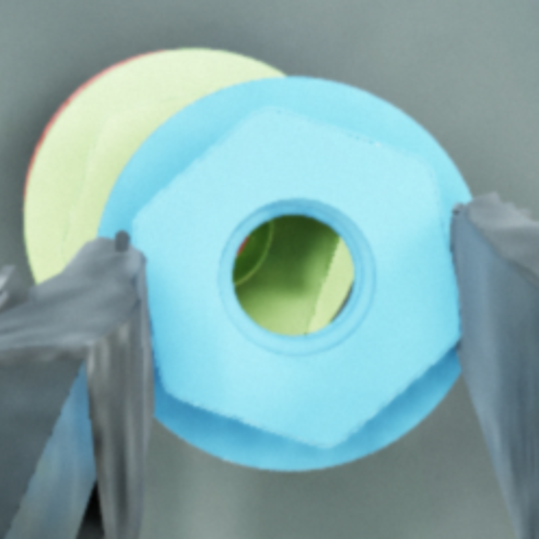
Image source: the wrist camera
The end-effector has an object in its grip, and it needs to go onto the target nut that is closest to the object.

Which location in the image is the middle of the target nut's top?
[205, 226]
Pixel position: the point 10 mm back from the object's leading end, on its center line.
[295, 276]
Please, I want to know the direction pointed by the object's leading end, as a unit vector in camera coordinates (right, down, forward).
[0.01, -0.02, 1.00]
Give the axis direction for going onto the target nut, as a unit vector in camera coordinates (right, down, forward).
[-0.06, -0.07, 1.00]
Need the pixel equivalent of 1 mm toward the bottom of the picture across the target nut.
10.7
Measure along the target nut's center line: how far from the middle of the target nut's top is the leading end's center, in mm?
Unclear from nearly end-on: probably 0 to 16 mm. A look from the side would settle it.
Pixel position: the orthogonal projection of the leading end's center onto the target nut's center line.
[216, 232]
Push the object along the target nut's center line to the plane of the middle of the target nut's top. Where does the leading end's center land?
[273, 265]
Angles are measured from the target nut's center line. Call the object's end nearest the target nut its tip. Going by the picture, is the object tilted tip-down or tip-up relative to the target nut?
tip-down
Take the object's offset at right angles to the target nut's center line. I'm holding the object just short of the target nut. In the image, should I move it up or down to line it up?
up
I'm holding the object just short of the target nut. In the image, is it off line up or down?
down
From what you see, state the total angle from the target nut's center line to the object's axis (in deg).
5°
